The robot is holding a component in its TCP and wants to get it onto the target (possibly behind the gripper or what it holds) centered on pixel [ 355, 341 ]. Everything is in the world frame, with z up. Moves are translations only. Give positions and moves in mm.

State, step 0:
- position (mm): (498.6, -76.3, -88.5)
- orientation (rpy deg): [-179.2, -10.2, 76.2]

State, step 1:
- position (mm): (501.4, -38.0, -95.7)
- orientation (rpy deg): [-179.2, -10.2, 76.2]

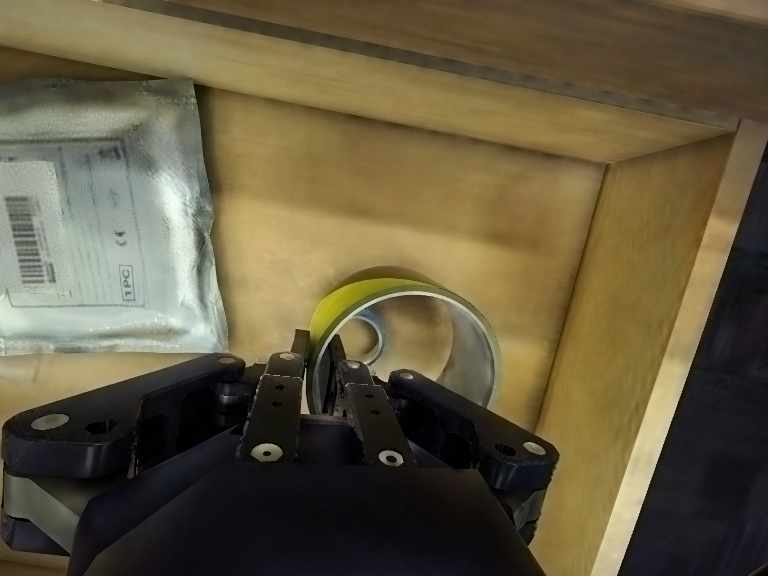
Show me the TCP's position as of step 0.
(498.6, -76.3, -88.5)

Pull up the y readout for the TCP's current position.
-38.0 mm

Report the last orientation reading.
[-179.2, -10.2, 76.2]
